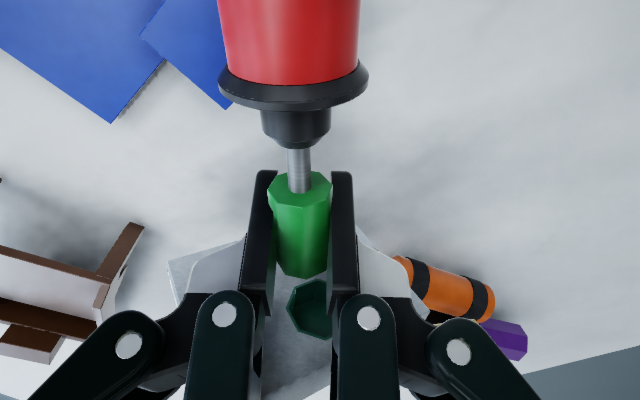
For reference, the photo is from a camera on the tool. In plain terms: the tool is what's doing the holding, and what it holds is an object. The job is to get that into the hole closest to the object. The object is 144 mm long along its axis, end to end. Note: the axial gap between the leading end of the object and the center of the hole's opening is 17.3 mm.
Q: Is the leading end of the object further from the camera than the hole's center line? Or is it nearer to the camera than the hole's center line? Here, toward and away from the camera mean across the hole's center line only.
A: further

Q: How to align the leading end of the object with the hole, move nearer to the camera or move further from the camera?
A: nearer

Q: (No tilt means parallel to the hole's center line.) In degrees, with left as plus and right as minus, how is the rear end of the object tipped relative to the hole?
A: +8°

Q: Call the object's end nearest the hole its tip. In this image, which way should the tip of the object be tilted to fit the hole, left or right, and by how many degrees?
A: Left, 8 degrees
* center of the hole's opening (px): (320, 307)
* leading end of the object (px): (303, 258)
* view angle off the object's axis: 41°
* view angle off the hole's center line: 34°
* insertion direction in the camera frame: [-0.13, 0.77, 0.63]
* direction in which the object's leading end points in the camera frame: [0.01, 0.78, 0.63]
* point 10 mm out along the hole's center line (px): (324, 289)
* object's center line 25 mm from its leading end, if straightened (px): (313, 196)
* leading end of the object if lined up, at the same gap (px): (328, 274)
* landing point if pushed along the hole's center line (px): (299, 291)
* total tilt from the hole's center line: 8°
